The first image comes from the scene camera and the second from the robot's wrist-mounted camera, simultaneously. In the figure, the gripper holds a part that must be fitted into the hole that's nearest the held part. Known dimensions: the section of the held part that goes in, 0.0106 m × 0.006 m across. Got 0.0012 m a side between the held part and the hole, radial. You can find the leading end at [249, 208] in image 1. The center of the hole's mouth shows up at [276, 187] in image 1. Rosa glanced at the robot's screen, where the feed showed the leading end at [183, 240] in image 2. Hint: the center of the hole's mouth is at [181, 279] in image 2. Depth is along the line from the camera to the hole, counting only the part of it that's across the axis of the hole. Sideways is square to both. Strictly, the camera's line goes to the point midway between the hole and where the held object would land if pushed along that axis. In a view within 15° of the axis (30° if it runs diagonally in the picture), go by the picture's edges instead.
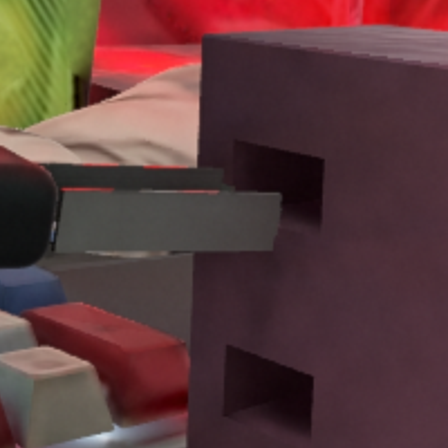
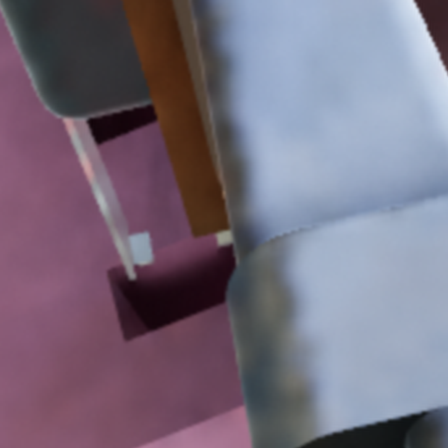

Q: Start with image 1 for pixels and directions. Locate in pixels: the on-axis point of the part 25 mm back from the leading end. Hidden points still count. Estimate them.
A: [45, 205]
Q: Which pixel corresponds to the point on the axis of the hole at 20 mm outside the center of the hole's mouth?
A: [133, 209]
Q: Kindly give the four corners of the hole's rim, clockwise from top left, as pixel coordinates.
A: [234, 139], [324, 158], [320, 238], [230, 214]
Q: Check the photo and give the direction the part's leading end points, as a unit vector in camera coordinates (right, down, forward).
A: [0.85, 0.07, 0.52]
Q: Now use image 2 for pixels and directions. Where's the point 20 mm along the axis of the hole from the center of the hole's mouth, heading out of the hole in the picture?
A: [100, 154]
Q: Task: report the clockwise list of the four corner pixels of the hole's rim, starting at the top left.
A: [106, 270], [236, 218], [258, 288], [124, 342]
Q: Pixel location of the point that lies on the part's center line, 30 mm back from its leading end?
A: [115, 45]
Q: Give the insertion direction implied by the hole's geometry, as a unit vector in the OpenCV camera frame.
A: [0.25, 0.54, 0.81]
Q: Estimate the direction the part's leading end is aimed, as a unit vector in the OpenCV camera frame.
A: [0.09, 0.50, 0.86]
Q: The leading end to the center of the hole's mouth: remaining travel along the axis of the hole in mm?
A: 2 mm
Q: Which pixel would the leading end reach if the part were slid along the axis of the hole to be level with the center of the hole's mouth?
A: [191, 253]
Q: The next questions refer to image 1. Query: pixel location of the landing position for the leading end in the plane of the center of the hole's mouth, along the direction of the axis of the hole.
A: [264, 206]
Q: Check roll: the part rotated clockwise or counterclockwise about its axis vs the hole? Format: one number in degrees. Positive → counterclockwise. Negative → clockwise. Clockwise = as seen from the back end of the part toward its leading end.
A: -5.0
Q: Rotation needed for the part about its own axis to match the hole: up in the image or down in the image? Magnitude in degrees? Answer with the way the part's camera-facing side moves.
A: Up, 5.0°
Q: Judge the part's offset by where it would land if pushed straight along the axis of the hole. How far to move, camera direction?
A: 2 mm toward the camera.
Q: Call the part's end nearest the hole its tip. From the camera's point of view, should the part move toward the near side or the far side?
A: Toward the near side.
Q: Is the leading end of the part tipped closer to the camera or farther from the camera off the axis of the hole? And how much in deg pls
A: Closer, 5.9°
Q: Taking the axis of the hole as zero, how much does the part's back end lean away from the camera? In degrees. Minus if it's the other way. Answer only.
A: 5.9
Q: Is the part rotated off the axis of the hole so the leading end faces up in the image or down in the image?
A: Down
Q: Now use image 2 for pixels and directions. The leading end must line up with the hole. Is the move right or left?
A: Left
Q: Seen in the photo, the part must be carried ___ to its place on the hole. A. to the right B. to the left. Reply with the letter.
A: B
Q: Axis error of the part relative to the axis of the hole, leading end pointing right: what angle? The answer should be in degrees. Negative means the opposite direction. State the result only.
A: -6.4
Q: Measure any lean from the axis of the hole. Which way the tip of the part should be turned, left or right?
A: It should be turned to the right.
